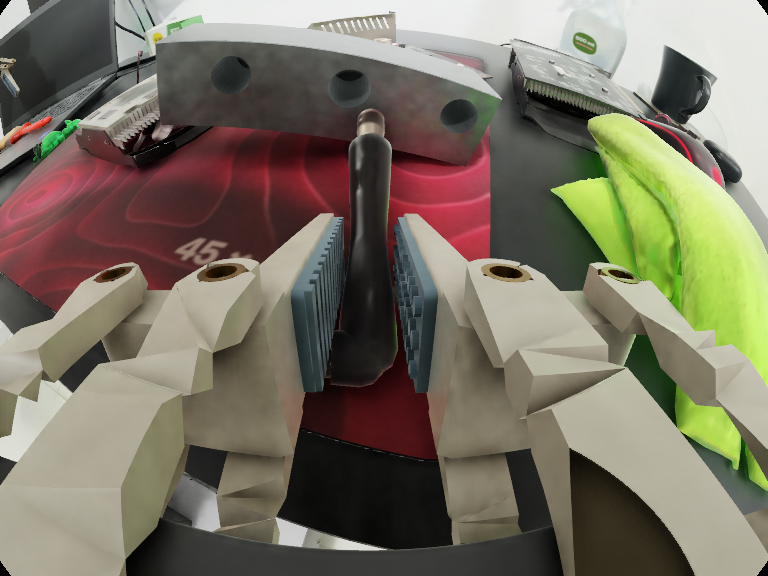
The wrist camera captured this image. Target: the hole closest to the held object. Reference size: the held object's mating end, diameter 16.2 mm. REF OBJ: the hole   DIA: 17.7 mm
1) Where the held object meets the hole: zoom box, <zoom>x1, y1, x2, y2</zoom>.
<zoom>250, 40, 460, 250</zoom>
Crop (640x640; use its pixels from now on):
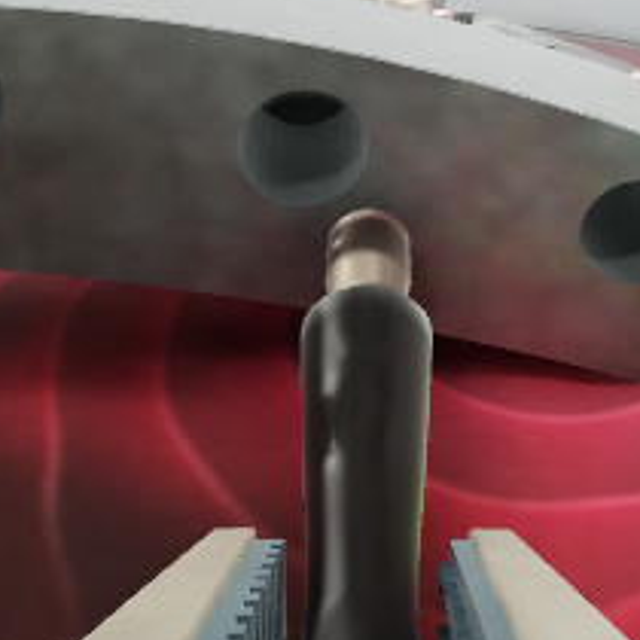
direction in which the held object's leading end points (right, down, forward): [0.00, -0.89, 0.45]
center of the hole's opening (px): (302, 149)
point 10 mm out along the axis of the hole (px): (302, 175)
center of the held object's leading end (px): (369, 235)
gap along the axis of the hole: 2.7 mm
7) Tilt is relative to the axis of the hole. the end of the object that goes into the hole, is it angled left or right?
right
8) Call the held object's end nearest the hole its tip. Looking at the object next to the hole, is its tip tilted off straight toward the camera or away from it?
Its tip is tilted off toward the camera.
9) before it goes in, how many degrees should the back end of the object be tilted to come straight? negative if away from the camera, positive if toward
+8°
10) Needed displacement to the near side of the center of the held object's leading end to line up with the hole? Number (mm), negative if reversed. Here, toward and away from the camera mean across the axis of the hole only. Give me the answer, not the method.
+13.0
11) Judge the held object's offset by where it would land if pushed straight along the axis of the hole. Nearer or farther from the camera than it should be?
farther
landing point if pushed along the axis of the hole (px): (368, 227)
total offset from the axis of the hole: 15.4 mm
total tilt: 9 degrees
